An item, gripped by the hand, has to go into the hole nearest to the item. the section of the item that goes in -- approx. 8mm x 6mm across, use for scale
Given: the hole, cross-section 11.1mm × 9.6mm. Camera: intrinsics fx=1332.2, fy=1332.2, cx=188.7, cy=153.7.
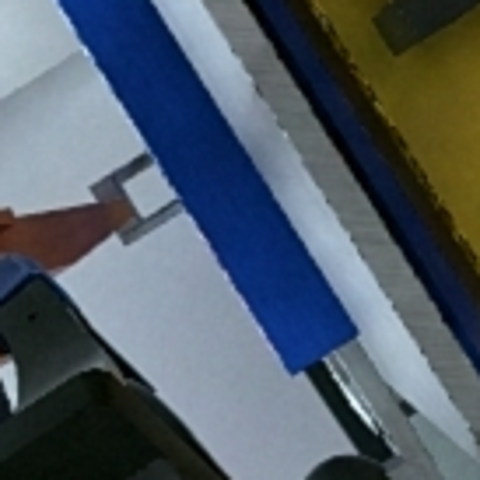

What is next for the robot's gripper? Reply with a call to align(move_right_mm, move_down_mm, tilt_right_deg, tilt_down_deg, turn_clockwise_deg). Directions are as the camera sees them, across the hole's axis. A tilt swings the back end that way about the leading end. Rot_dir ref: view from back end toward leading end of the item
align(7.8, -6.2, 15, -3, 1)
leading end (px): (116, 216)
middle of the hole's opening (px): (151, 188)
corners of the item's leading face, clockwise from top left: (96, 216), (124, 197), (137, 216), (108, 235)
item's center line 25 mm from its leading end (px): (81, 224)
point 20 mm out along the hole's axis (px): (150, 188)
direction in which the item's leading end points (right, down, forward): [0.24, -0.02, 0.97]
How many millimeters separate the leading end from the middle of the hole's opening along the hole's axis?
Hard to tell from nearly end-on: roughly 0 to 18 mm. A look from the side would settle it.
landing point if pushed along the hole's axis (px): (117, 216)
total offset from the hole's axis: 10.0 mm
